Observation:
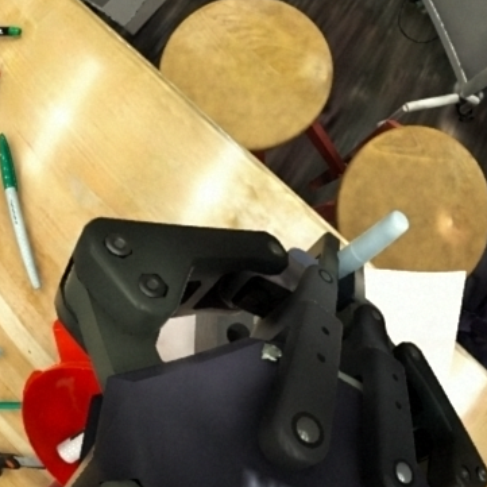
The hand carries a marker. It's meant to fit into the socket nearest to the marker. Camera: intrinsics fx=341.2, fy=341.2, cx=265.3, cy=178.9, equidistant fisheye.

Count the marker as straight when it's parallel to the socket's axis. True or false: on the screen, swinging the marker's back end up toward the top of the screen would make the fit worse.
True
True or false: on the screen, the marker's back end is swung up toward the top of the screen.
True
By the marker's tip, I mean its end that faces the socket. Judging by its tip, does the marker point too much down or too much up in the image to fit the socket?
down
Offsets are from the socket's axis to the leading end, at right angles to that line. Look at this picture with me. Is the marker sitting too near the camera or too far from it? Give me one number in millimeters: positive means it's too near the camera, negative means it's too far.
-2.0 mm
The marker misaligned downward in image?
No
